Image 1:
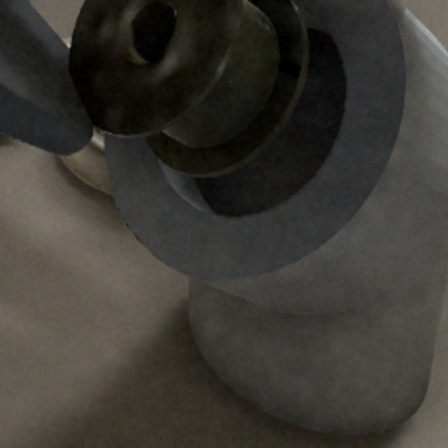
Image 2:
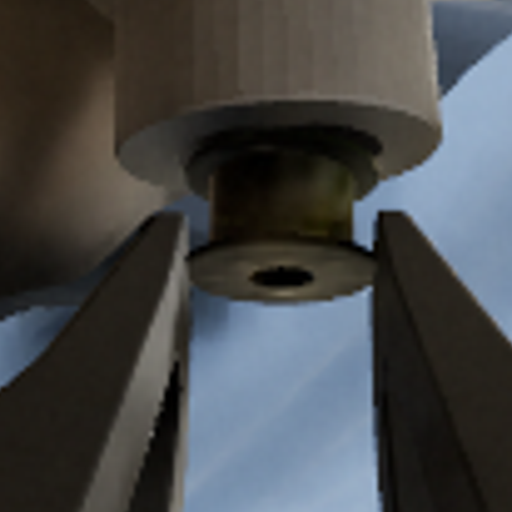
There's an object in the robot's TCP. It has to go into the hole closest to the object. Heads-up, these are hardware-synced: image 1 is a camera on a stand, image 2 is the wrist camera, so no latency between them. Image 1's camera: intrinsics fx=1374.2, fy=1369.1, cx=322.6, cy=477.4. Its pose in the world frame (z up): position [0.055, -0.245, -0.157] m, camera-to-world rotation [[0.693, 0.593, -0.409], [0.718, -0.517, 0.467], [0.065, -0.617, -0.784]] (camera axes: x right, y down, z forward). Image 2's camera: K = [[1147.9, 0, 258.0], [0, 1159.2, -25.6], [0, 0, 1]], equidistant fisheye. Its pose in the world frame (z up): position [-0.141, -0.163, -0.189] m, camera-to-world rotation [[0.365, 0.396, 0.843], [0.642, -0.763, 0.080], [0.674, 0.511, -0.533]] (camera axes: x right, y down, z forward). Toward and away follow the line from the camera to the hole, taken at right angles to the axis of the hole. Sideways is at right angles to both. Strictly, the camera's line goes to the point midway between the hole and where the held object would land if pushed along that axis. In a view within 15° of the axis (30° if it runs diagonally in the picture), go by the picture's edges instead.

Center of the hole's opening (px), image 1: [246, 108]
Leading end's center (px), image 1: [223, 79]
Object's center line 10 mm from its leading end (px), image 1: [159, 36]
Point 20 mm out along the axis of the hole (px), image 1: [133, 33]
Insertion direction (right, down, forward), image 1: [0.45, 0.09, 0.89]
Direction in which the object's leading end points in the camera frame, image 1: [0.54, 0.16, 0.82]
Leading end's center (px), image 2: [282, 171]
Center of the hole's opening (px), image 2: [279, 155]
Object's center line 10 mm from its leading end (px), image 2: [281, 261]
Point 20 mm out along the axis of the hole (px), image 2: [289, 340]
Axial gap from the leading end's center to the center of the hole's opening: 2.5 mm
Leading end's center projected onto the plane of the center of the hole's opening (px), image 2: [281, 148]
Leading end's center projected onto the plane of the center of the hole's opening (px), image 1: [236, 88]
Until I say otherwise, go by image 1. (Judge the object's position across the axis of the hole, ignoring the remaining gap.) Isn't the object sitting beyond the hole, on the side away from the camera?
Yes
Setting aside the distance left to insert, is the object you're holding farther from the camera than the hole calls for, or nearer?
Farther
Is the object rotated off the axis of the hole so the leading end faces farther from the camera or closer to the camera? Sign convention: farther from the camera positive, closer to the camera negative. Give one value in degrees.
-8
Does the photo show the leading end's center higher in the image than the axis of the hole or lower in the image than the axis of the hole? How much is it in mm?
Higher, 1.1 mm
